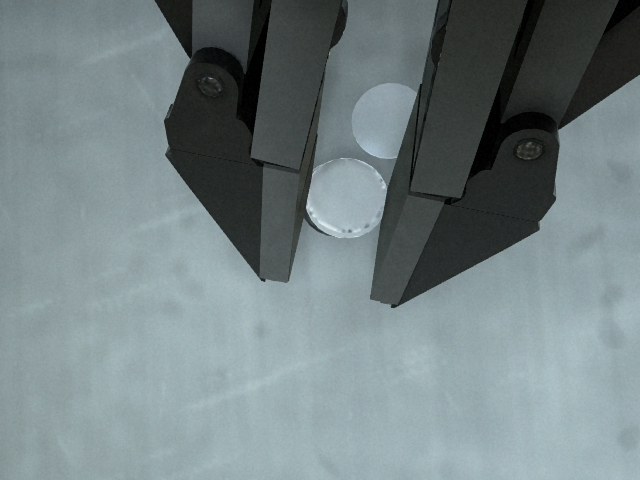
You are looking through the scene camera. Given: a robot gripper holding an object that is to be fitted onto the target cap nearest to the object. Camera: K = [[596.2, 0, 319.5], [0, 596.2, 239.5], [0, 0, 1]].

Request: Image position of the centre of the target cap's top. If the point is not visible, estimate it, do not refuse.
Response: (336, 198)

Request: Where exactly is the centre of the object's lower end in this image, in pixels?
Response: (345, 199)

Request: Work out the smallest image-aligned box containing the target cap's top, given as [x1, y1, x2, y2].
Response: [298, 160, 374, 236]

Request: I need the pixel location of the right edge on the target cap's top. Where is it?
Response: (375, 197)

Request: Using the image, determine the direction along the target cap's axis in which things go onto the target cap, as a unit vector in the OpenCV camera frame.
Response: [0.03, 0.09, 1.00]

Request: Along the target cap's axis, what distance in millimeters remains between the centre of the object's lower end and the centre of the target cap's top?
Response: Can't tell exactly when looking along the axis: probably 1 to 17 mm. A side view would settle it.

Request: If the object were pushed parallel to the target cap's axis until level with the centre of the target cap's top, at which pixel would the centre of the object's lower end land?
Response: (345, 205)

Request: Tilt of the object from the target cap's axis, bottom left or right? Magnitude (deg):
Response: Left, 2°

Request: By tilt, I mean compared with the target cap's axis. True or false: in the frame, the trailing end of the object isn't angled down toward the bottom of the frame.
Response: True

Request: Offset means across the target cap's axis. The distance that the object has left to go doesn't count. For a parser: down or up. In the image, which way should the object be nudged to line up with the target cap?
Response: up

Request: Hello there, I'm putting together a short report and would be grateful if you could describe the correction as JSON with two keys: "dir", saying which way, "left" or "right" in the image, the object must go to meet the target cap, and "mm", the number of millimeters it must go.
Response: {"dir": "left", "mm": 2}

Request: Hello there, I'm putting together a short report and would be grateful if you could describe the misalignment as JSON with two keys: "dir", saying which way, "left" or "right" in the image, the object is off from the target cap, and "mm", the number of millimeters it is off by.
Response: {"dir": "right", "mm": 2}

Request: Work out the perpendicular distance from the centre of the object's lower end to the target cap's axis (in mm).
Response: 3 mm
